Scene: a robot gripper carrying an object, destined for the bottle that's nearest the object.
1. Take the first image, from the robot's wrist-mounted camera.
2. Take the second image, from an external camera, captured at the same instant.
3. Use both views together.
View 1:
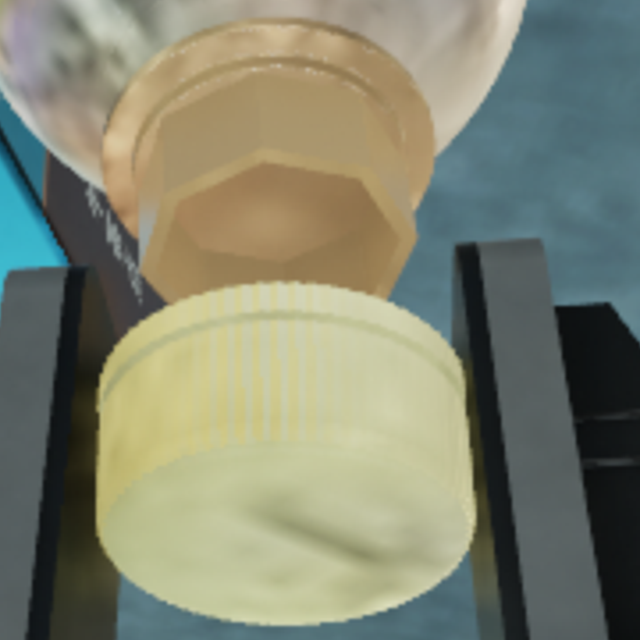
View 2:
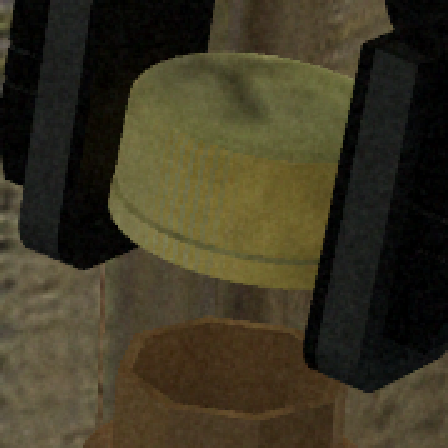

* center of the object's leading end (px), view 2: (251, 227)
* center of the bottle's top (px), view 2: (233, 367)
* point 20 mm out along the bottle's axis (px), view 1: (292, 428)
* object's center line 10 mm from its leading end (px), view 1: (282, 500)
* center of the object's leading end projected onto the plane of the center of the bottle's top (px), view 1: (271, 259)

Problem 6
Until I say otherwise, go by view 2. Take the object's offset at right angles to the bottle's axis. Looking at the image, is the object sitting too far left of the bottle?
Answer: No
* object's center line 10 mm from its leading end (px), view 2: (267, 140)
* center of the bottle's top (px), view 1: (277, 254)

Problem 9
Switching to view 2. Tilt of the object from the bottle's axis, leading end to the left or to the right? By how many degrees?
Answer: 5 degrees left

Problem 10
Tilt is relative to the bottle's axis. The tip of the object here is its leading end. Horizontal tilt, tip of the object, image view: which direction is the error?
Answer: Left
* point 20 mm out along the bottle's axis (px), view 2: (246, 195)
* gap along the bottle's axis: 16.3 mm
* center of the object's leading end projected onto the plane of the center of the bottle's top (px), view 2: (240, 367)

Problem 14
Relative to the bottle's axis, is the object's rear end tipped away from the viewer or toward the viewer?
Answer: away

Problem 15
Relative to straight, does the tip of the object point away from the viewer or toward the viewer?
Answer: toward
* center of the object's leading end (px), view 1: (282, 397)
